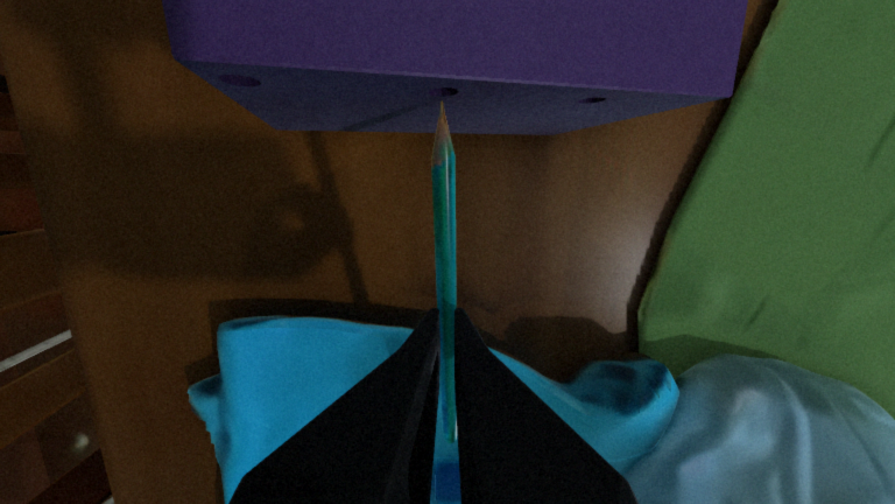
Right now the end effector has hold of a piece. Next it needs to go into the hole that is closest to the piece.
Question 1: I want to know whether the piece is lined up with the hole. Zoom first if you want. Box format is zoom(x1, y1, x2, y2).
zoom(390, 80, 560, 250)
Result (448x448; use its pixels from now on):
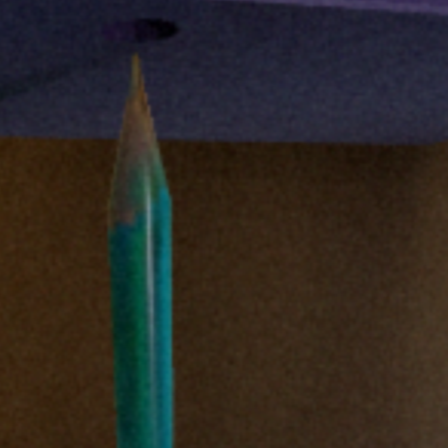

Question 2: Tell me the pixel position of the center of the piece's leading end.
[135, 53]

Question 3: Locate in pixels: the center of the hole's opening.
[138, 31]

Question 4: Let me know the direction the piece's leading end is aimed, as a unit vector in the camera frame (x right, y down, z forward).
[-0.02, -0.89, -0.46]

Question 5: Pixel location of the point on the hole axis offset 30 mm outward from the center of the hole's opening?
[145, 366]

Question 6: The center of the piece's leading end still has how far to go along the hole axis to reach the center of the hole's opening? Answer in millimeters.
1 mm

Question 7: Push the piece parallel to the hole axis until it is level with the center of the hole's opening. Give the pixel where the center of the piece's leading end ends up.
[135, 43]

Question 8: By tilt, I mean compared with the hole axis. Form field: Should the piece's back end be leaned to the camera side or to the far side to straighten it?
The back end should be leaned 14° to the camera side.

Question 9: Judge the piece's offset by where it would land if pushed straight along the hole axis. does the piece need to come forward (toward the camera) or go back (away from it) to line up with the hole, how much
forward, 5 mm

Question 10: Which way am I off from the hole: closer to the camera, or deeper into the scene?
Deeper into the scene.
